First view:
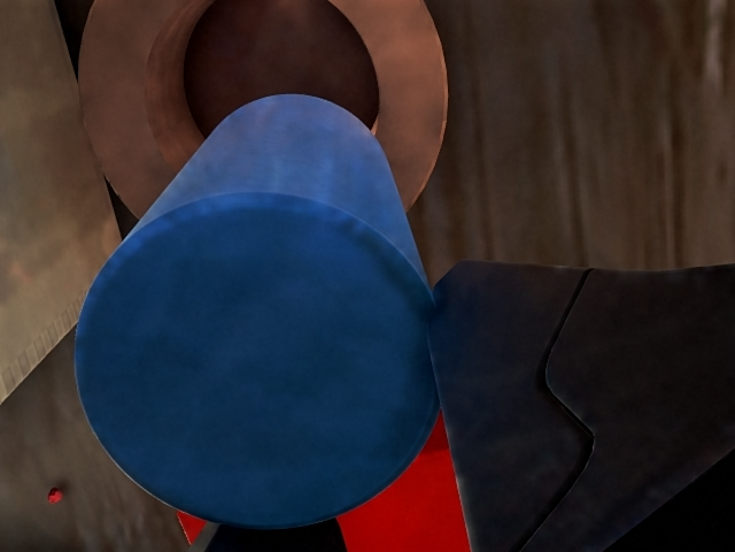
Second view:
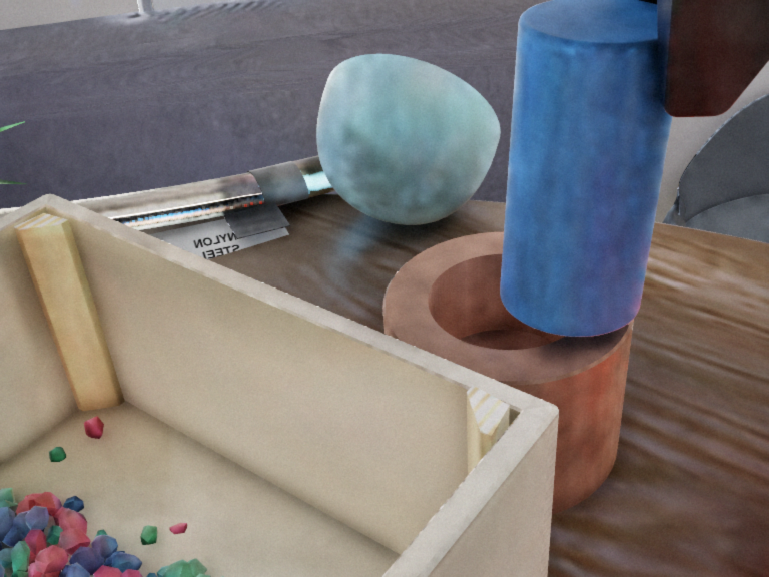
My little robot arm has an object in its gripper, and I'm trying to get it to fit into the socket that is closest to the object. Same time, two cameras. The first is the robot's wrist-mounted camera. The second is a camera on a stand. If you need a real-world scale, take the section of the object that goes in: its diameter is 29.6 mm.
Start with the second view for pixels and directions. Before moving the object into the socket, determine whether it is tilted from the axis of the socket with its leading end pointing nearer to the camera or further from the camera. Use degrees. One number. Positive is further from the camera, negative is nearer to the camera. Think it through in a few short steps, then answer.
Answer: If it were straight, the object would be seen about 53° from end-on
It's seen about 57° from end-on
Its tail end leans 57 - 53 = 4° further from the camera, so its leading end points nearer to the camera
Final answer: -4
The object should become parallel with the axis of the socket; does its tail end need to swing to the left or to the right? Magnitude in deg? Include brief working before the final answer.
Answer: Leading end at [568, 298]
50 mm back along its center line: [594, 71]
If it were straight, that would be at [584, 78]
The difference has a component of 9.9 px to the right
At about 5.58 px/mm, that's 9.9 / 5.58 = 1.8 mm
Its tail end leans asin(1.8 / 50) = 2° that way, so its leading end points to the left
Final answer: Left, 2 degrees
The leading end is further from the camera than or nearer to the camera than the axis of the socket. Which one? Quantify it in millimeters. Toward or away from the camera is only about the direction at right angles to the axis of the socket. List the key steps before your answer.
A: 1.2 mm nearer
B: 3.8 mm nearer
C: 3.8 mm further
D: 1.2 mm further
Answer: The second view: leading end at [568, 298], socket at [506, 298]
The first view: leading end at [293, 194], socket at [261, 101]
Let g be the gap along the axis, d the offset away from the second view's camera, and s the offset to the right in the second view
s ≈ 13.3 mm
In the second view it looks 0.4 mm out along the axis: 0.8 g + 0.6 d - 0.02 s = 0.4
In the first view it looks 5.3 mm out along the axis: 0.22 g - 0.97 d + 0.06 s = 5.3
Solving: g = 3.7 mm, d = -3.8 mm
Final answer: B
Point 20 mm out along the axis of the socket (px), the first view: [235, 124]
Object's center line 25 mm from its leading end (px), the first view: [284, 243]
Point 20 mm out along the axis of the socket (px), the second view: [508, 222]
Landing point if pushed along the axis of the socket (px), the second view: [567, 312]
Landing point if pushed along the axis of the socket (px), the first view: [296, 187]
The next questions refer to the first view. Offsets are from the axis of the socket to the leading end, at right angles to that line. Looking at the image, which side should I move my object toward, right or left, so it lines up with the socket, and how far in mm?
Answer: Left, 4.9 mm
